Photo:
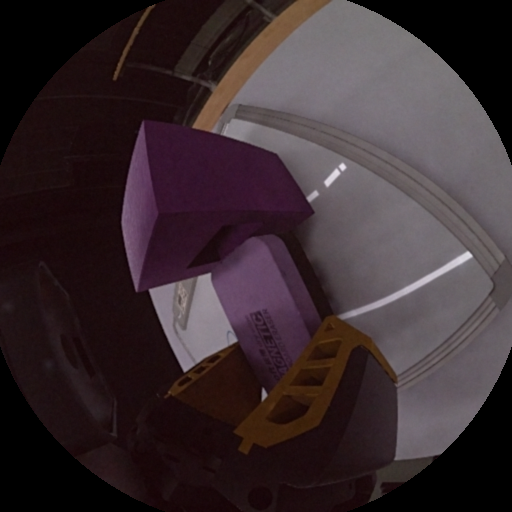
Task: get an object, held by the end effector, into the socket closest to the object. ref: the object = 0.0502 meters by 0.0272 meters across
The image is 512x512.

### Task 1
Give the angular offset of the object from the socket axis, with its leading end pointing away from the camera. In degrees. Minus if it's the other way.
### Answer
0
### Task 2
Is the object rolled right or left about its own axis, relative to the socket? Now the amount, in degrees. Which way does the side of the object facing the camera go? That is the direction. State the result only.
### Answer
2° right
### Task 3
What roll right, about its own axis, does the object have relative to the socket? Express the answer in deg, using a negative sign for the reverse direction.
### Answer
2
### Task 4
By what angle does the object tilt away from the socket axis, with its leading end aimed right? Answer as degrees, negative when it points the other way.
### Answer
0
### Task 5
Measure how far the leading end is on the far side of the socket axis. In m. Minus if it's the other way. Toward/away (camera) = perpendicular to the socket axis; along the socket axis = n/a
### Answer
-0.0024
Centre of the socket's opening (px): (221, 247)
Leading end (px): (245, 249)
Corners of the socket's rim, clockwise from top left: (223, 225), (265, 222), (220, 261), (185, 269)
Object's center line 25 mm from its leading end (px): (265, 290)
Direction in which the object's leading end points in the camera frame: [-0.42, -0.89, 0.18]
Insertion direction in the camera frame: [-0.42, -0.89, 0.19]
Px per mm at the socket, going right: 1.7
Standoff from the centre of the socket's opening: 0.0074 m
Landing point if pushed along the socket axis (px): (240, 237)
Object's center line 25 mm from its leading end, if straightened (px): (264, 290)
